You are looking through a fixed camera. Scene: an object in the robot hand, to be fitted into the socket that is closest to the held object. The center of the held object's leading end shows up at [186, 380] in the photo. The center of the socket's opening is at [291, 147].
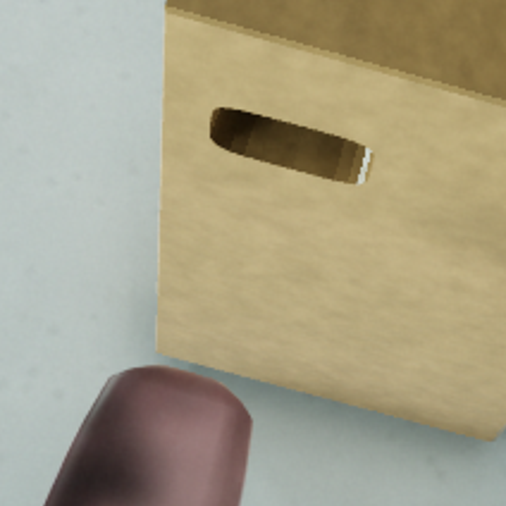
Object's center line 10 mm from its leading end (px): [157, 470]
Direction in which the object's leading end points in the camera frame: [0.21, -0.83, 0.52]
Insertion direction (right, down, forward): [0.21, -0.83, 0.51]
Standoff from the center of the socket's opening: 34.2 mm
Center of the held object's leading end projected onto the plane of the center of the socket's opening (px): [269, 118]
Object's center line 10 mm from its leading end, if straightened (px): [158, 470]

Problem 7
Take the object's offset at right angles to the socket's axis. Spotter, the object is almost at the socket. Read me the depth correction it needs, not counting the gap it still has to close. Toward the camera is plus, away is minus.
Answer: -5.1 mm

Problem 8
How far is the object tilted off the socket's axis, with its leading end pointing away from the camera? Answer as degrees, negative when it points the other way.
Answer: 0

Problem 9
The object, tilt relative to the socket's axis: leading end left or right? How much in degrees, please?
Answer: 0°

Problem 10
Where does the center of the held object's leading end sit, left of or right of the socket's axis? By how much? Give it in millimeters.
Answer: Left, 3.6 mm

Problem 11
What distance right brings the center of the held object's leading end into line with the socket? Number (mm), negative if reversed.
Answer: 3.6
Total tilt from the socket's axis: 0°
